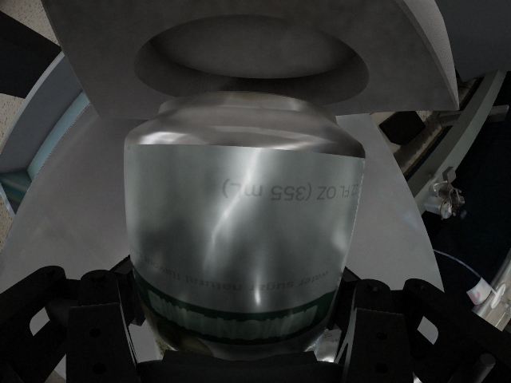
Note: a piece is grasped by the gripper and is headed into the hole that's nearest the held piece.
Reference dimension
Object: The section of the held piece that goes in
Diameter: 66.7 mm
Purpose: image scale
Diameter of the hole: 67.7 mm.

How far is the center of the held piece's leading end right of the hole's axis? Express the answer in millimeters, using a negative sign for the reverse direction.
0

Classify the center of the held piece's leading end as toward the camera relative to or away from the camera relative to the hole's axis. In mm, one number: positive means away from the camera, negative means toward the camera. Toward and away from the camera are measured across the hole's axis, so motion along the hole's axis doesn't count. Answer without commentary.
-1

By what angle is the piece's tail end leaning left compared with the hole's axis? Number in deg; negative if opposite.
0.6

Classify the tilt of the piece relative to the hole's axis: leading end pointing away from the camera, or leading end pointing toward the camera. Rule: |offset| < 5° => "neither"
neither

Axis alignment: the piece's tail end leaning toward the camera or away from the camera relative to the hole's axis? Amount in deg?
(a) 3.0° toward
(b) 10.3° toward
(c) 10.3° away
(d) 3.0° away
d
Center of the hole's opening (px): [250, 81]
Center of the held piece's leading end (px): [247, 109]
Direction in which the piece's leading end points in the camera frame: [0.07, -0.98, -0.19]
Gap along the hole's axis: 9 mm
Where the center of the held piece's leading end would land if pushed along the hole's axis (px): [249, 81]
